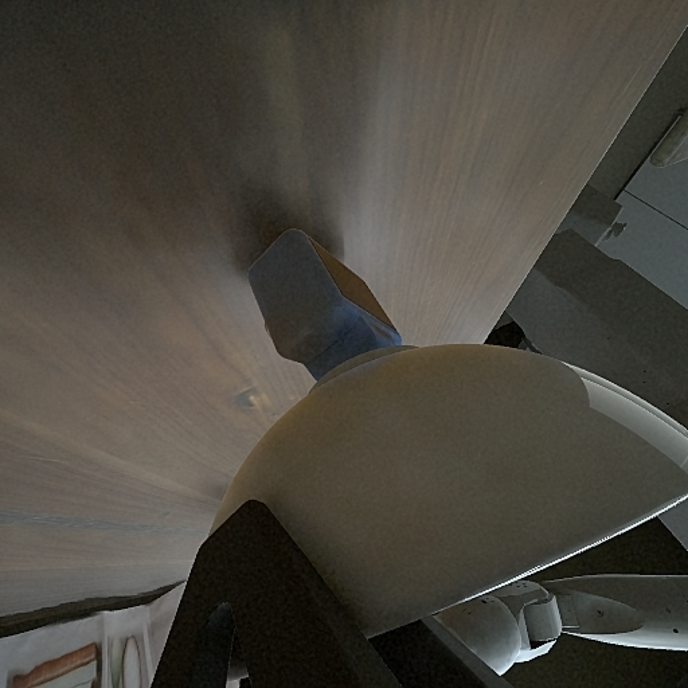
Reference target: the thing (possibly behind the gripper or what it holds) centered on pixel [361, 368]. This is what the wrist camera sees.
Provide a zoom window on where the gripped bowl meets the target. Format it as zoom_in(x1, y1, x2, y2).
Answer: zoom_in(210, 270, 520, 580)
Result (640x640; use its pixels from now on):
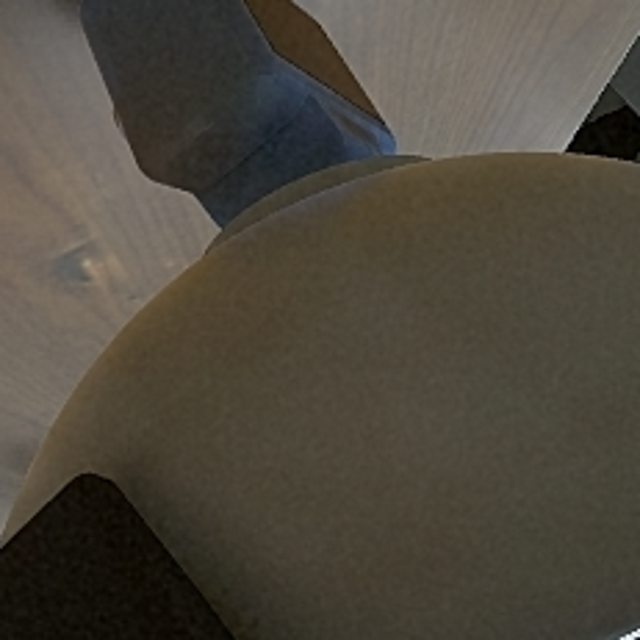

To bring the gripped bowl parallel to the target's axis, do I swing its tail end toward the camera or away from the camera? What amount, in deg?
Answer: 4° away

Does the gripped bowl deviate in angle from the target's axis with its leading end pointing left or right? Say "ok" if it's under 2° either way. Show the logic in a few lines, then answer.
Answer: Leading end at (331, 240)
50 mm back along its center line: (442, 505)
If it were straight, that would be at (473, 491)
The difference has a component of 33.5 px left
At about 6.17 px/mm, that's 33.5 / 6.17 = 5.4 mm
Its tail end leans asin(5.4 / 50) = 6° that way, so its leading end points right
Final answer: right

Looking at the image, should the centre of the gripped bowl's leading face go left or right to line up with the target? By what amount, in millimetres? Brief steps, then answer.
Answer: Leading end at (331, 240), target at (313, 203)
Gap along the axis ≈ 8.3 mm
Pushed straight on, it lands at (312, 208)
Its miss has a component of 2.7 px left
Scale that way ≈ 4.85 px/mm
Offset = 2.7 / 4.85 = 0.6 mm
Final answer: 0.6 mm right
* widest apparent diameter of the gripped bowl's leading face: 278 px
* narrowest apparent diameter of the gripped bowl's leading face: 119 px
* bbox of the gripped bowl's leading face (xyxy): [197, 154, 458, 308]
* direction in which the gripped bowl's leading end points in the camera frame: [-0.31, -0.77, 0.55]
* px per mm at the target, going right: 4.9
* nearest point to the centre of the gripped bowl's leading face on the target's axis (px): (332, 236)
